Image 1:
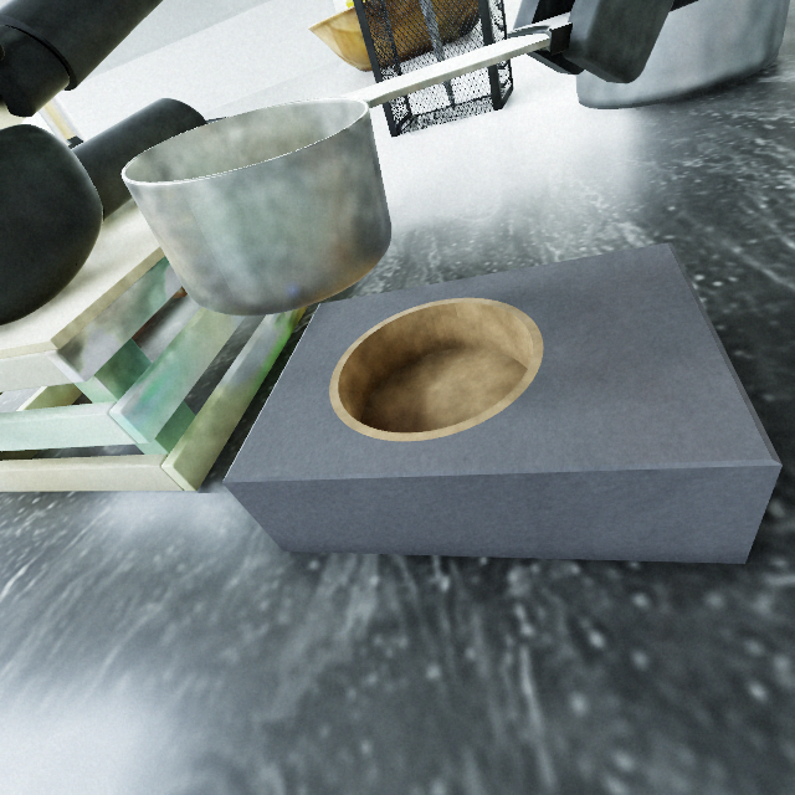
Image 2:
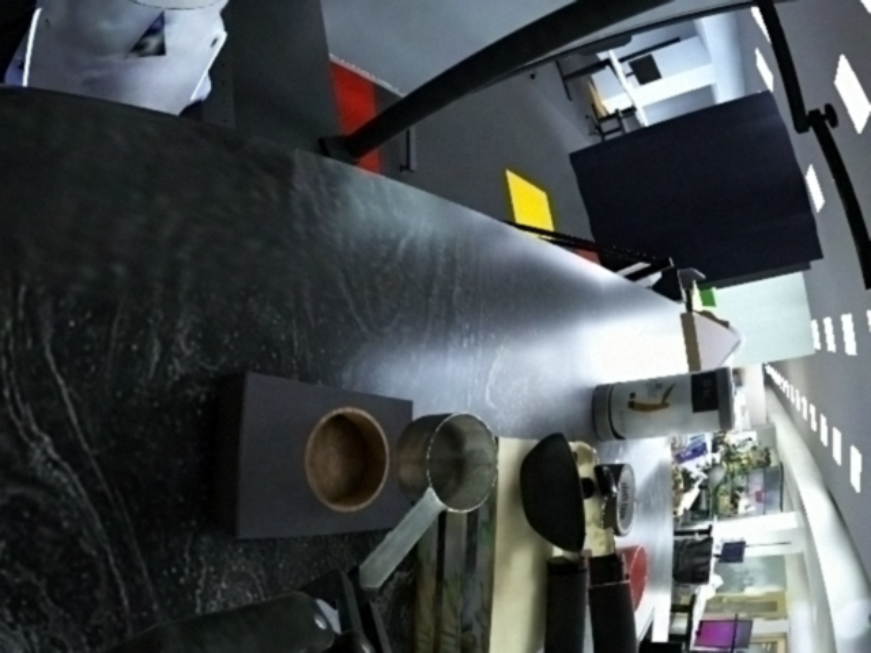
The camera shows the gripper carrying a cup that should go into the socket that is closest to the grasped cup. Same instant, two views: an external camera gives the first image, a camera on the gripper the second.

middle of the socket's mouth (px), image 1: (430, 359)
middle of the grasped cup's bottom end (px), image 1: (293, 263)
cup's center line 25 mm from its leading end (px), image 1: (243, 127)
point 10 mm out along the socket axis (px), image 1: (419, 323)
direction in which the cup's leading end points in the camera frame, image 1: [0.18, 0.72, 0.68]
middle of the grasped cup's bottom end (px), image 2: (427, 461)
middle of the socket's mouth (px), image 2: (350, 459)
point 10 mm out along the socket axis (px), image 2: (363, 461)
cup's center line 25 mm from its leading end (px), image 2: (467, 462)
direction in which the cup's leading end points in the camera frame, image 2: [-0.67, 0.21, 0.72]
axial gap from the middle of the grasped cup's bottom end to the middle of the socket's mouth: 30 mm
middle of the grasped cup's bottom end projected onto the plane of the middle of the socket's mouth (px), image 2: (383, 458)
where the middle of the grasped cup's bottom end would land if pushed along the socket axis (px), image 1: (346, 372)
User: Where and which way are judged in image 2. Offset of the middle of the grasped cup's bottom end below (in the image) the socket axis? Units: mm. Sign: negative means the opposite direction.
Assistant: -2
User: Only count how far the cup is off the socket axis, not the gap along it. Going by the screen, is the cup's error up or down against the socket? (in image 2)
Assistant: The error is up on the screen.
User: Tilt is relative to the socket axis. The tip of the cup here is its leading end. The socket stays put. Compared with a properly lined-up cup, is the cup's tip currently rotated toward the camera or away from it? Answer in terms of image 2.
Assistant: The tip is rotated 7° away from the camera.
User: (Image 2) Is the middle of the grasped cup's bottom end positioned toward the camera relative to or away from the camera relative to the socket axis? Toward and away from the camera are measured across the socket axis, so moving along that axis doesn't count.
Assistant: away
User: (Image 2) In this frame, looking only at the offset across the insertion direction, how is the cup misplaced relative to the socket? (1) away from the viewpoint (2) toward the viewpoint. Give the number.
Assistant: 1
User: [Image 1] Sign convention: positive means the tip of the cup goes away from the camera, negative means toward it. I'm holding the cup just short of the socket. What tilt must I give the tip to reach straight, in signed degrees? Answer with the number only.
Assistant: -3
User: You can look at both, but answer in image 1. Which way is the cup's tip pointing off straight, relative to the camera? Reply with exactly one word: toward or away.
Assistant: away
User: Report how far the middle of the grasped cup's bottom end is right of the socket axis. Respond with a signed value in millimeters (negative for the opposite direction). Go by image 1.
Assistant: -20
